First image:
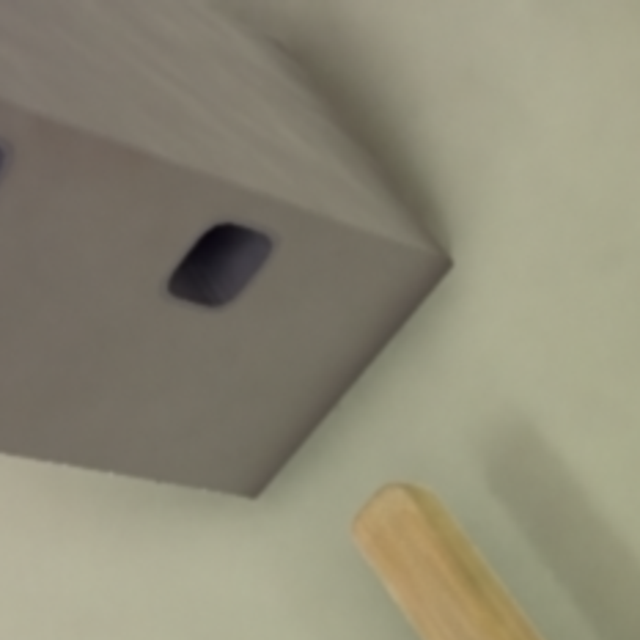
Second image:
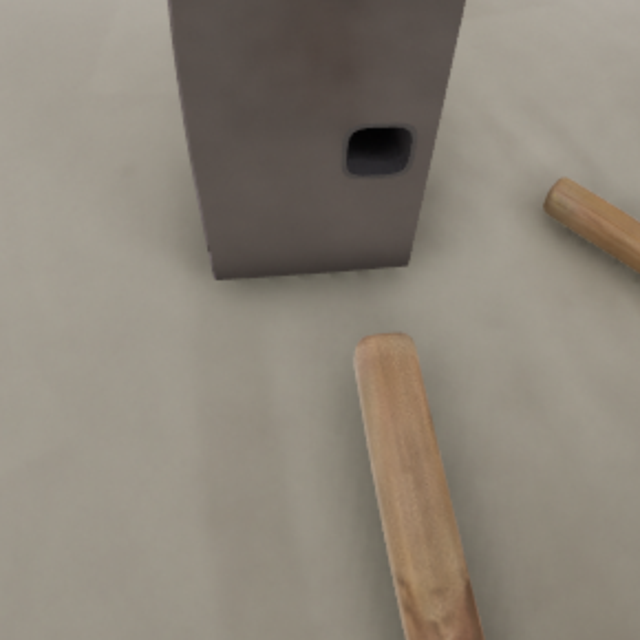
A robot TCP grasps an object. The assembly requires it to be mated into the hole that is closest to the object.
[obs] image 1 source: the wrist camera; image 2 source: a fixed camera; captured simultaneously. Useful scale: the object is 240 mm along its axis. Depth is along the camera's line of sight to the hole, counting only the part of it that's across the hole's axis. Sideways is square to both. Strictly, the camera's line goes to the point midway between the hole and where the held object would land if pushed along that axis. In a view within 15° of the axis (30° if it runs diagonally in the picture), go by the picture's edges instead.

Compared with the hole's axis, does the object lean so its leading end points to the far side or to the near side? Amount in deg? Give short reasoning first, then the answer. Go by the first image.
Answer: If it were straight, the object would be seen about 60° from end-on
It's seen about 63° from end-on
Its back end leans 63 - 60 = 3° to the far side, so its leading end points to the near side
Final answer: 3° to the near side
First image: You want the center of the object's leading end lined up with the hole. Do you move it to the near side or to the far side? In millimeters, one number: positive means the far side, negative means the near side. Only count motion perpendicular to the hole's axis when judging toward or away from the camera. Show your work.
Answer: The first image: leading end at (384, 503), hole at (220, 265)
The second image: leading end at (381, 342), hole at (379, 152)
Let g be the gap along the axis, d the offset away from the first image's camera, and s the offset to the right in the first image
s ≈ 0.0 mm
In the first image it looks 25.6 mm out along the axis: 0.79 g + 0.62 d = 25.6
In the second image it looks -5.3 mm across the axis (right is positive): -0.66 d + 0.75 s = -5.3
Solving: g = 26.1 mm, d = 8.0 mm
Final answer: -8.0
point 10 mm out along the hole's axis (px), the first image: (270, 338)
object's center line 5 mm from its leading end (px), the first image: (414, 543)
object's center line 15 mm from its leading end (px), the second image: (404, 458)
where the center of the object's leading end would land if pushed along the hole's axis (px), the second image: (351, 188)
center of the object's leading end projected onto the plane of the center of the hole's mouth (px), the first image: (249, 308)
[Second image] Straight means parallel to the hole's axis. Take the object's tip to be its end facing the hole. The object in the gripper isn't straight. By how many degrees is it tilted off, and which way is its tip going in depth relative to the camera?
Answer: 2°, tip toward the camera
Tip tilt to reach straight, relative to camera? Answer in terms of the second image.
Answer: 2° away from the camera.
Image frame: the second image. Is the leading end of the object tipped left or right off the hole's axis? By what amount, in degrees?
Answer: 1° right
